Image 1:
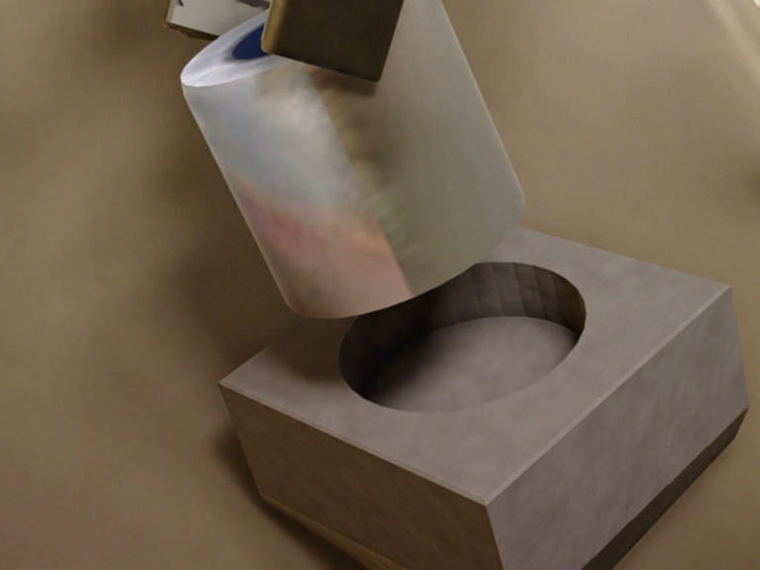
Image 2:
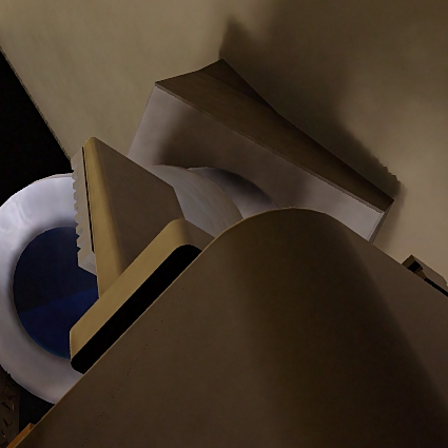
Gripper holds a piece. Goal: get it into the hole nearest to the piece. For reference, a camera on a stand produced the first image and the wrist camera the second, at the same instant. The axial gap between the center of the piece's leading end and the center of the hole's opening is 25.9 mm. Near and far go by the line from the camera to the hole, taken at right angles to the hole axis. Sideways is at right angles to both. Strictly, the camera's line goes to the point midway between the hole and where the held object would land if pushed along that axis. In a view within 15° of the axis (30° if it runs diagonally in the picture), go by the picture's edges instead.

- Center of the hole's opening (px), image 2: (212, 253)
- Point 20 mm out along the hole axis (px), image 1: (440, 258)
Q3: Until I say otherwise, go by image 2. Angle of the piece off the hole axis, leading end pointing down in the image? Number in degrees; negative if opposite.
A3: 6
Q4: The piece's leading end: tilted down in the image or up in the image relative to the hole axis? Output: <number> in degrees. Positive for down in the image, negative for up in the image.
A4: 6
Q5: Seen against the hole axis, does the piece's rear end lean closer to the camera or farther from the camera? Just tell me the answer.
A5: Closer
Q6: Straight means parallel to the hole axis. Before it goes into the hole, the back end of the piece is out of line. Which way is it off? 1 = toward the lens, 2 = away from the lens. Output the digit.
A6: 1
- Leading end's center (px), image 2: (163, 260)
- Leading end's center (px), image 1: (403, 245)
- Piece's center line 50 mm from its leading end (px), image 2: (76, 290)
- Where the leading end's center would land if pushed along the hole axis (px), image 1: (431, 342)
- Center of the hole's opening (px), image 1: (460, 332)
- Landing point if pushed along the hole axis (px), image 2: (201, 234)
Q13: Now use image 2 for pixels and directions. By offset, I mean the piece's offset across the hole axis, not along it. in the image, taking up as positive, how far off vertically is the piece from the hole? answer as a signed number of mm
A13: +7 mm
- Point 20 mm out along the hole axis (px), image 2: (184, 274)
